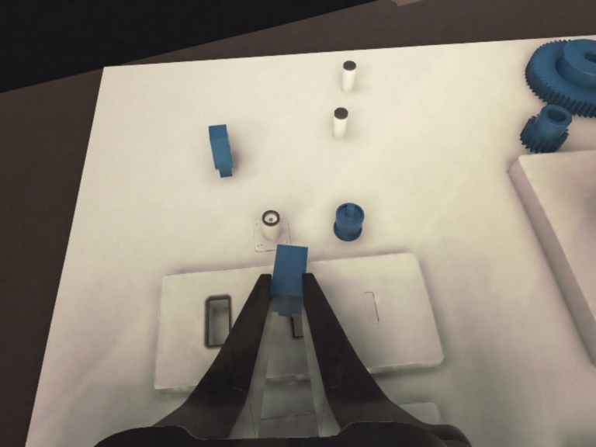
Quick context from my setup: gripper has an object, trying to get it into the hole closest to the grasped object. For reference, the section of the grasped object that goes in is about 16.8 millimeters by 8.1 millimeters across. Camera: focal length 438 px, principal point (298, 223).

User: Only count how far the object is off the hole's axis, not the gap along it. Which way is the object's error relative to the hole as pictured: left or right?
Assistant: Left
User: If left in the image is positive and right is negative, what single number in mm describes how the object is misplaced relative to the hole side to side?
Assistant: +6.7 mm
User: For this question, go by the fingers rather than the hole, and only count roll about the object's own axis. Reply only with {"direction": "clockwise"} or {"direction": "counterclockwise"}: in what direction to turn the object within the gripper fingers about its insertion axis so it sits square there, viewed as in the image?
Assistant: {"direction": "counterclockwise"}
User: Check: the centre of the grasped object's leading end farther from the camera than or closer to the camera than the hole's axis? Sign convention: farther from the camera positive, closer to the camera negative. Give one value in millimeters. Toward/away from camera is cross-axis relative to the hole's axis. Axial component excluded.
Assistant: 4.7
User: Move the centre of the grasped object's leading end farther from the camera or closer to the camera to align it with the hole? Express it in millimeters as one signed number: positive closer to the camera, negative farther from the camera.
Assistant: 4.7
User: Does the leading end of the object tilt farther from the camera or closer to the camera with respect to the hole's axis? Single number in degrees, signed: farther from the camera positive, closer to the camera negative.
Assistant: -1.3
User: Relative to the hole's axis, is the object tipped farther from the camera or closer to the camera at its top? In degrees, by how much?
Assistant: farther, 1.3°
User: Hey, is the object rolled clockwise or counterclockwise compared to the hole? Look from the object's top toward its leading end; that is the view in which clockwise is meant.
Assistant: clockwise
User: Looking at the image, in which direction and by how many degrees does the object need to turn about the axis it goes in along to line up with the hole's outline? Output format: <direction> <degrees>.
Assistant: counterclockwise 12.0
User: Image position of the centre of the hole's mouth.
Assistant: (305, 312)
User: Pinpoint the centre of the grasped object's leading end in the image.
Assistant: (289, 298)
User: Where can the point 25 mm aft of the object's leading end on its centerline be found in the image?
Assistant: (289, 270)
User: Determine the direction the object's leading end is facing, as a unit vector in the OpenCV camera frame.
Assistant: [-0.01, 0.55, 0.83]
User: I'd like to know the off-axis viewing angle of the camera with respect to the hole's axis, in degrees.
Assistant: 20.8°
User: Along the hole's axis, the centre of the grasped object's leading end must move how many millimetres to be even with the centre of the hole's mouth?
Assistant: 4.3 mm
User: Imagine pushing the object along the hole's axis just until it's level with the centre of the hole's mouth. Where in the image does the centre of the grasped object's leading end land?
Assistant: (290, 302)
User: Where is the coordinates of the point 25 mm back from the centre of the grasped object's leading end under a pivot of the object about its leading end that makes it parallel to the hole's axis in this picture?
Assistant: (288, 272)
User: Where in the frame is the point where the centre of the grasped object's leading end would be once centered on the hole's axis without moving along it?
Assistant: (305, 308)
